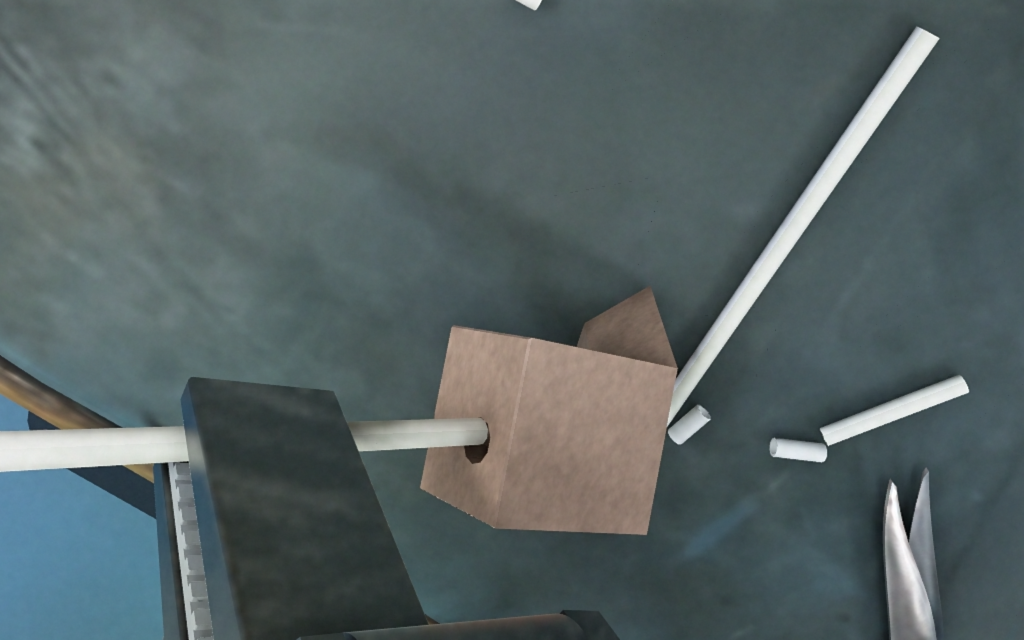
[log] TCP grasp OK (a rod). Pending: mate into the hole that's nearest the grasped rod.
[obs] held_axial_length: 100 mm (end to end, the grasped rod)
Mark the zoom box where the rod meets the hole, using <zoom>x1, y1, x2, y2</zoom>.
<zoom>350, 360, 530, 540</zoom>
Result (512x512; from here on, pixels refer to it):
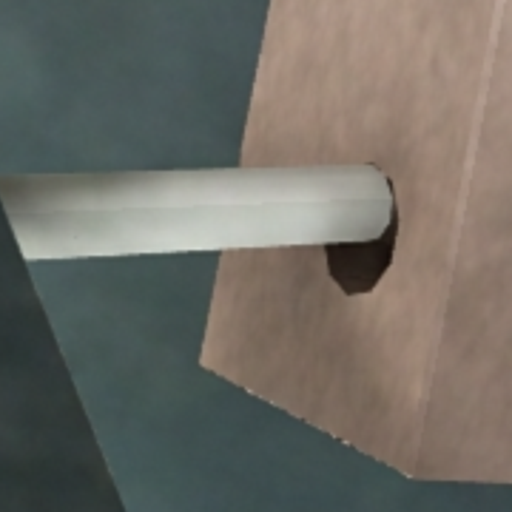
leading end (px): (367, 202)
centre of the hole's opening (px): (360, 228)
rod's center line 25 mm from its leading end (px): (59, 215)
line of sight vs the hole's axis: 57°
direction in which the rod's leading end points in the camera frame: [0.74, 0.06, 0.67]
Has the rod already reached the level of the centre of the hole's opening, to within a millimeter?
yes
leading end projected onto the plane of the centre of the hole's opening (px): (375, 203)
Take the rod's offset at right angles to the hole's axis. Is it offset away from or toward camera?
Toward
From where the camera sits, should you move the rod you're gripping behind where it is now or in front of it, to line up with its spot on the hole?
Behind
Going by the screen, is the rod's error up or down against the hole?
The error is up on the screen.
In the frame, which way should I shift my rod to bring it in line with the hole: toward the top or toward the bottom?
bottom
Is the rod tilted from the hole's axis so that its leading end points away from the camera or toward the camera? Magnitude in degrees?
away, 7°
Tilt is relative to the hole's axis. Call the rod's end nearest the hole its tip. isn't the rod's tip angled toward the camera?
no
